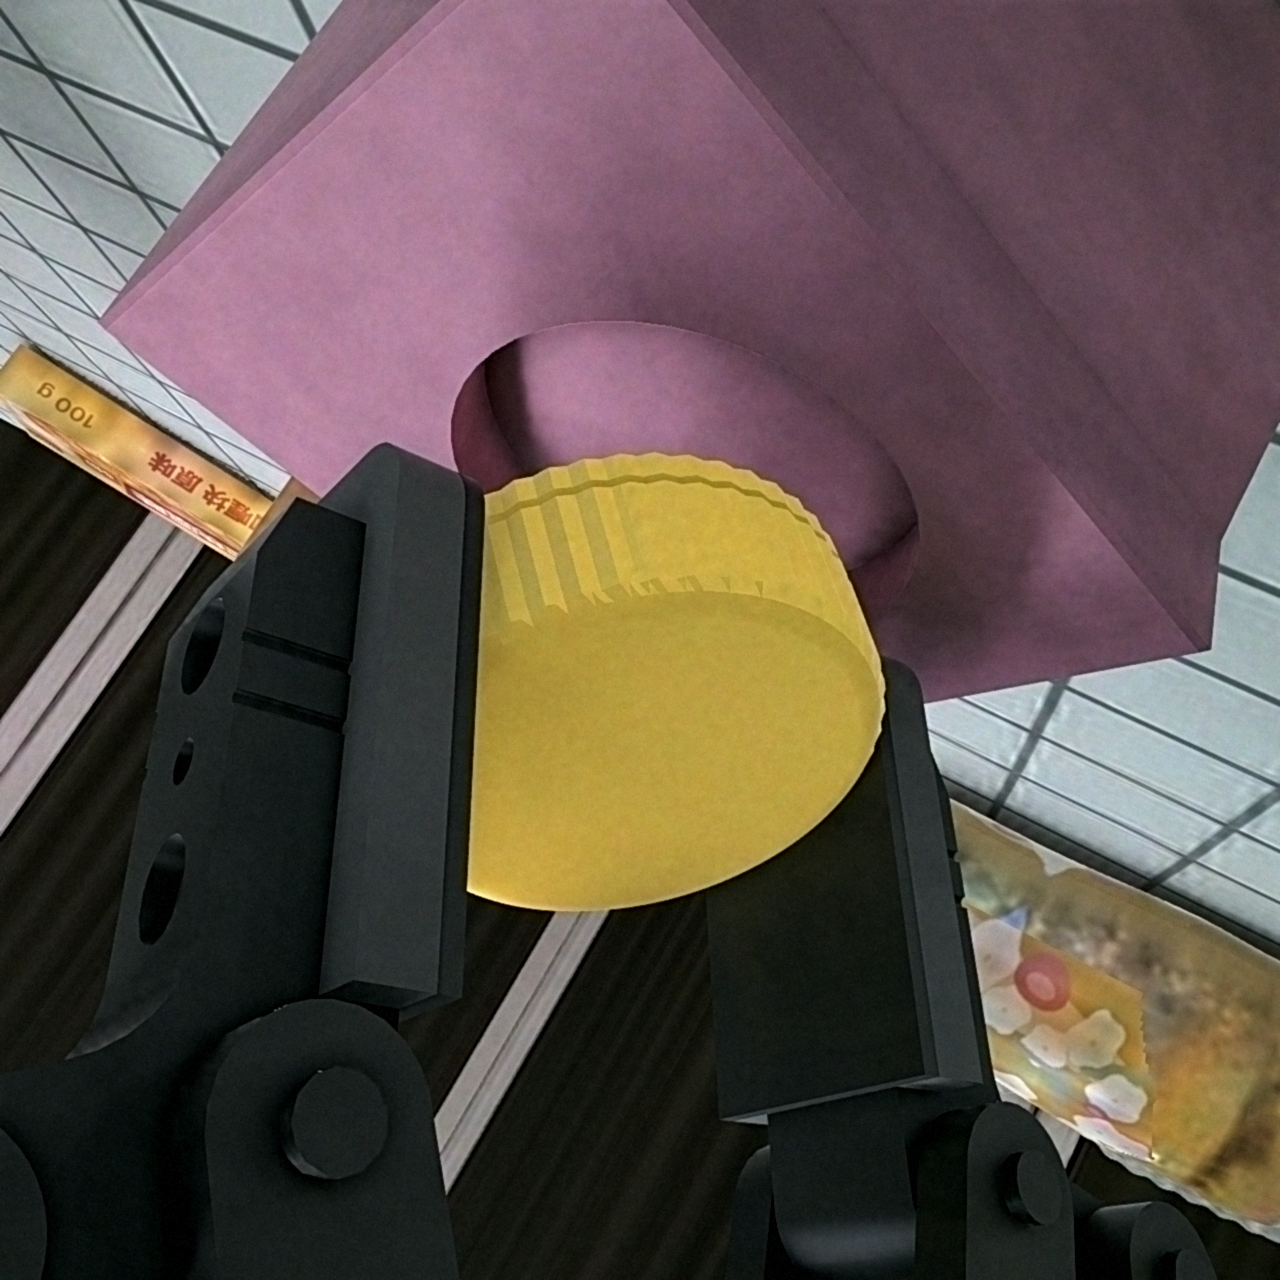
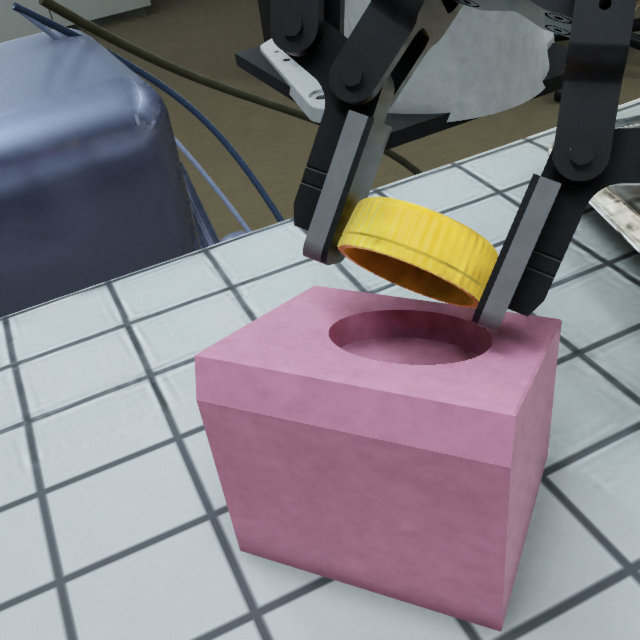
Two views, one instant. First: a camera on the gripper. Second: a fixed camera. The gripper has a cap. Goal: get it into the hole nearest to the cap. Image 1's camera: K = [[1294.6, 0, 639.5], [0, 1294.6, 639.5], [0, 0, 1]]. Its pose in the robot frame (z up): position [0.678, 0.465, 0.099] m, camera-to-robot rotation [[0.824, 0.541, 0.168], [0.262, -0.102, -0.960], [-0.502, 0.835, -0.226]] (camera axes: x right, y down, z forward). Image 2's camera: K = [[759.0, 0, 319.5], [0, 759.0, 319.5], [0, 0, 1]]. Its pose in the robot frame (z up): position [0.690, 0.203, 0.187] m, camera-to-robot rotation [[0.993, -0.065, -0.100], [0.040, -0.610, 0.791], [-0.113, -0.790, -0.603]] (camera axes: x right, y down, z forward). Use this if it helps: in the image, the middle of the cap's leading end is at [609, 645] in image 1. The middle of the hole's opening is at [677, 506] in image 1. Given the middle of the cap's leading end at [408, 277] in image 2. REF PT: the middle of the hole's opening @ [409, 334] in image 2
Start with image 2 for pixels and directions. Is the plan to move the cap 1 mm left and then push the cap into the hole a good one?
No. That move goes the wrong way. Swing the cap's rear end 19.6° left and 25.3° toward the camera, pivoting on its leading end. Move the cap 1 mm right. Then guide it straight in.

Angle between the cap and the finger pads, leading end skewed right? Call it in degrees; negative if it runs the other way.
0.4
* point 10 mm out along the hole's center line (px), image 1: [643, 596]
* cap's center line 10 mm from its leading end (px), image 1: [634, 738]
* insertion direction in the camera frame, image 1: [0.30, -0.81, 0.51]
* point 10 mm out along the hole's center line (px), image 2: [411, 297]
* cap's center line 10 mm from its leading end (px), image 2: [423, 241]
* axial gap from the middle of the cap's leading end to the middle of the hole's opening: 16 mm
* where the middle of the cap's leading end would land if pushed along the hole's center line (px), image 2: [405, 334]
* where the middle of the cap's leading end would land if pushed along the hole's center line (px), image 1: [664, 502]
